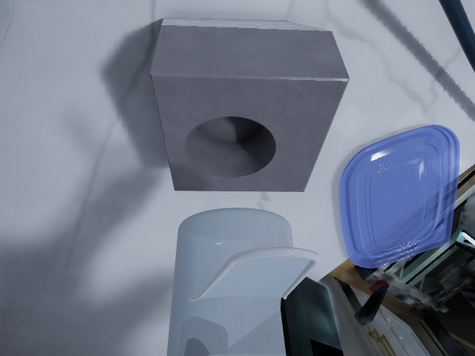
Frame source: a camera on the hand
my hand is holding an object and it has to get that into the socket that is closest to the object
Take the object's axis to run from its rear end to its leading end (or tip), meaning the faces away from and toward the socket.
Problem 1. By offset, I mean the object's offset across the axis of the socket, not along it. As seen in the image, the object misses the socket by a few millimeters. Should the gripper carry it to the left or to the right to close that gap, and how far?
To the left, 2 mm
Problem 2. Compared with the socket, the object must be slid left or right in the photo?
Left
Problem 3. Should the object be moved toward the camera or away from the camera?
away from the camera
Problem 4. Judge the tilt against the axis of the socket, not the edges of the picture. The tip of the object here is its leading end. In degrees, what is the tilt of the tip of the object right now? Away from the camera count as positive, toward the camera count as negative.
-9°
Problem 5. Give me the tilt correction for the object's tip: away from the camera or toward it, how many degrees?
Away from the camera, 9°
